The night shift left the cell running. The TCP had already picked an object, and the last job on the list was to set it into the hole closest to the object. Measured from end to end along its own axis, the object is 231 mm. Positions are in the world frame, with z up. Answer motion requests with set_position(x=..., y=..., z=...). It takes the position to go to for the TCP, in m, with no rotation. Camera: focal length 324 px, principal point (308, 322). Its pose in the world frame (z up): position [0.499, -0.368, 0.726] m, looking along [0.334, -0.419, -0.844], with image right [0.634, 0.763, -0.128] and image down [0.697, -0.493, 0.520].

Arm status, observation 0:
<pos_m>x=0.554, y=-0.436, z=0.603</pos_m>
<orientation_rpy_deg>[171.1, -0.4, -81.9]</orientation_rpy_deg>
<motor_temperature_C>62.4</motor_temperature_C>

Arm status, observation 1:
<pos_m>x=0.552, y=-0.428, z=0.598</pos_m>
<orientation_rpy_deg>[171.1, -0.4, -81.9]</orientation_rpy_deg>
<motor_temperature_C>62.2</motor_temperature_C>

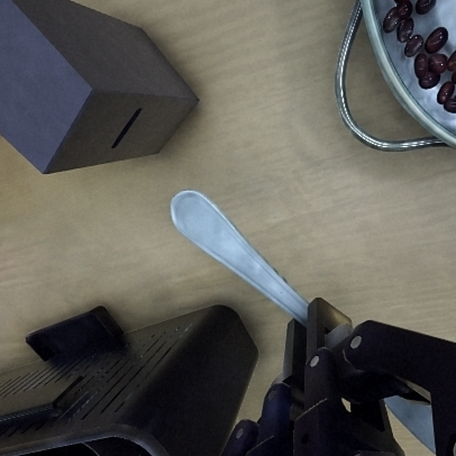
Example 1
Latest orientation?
[171.1, -0.4, -81.9]
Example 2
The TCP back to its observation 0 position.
set_position(x=0.554, y=-0.436, z=0.603)
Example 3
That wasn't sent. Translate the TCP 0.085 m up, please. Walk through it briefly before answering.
Now at x=0.552, y=-0.428, z=0.598
Move by x=0.000, y=0.000, z=0.085
x: 0.552 + 0.000 = 0.552
y: -0.428 + 0.000 = -0.428
z: 0.598 + 0.085 = 0.683
Answer: set_position(x=0.552, y=-0.428, z=0.683)
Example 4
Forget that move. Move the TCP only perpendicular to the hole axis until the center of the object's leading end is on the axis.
set_position(x=0.552, y=-0.427, z=0.590)
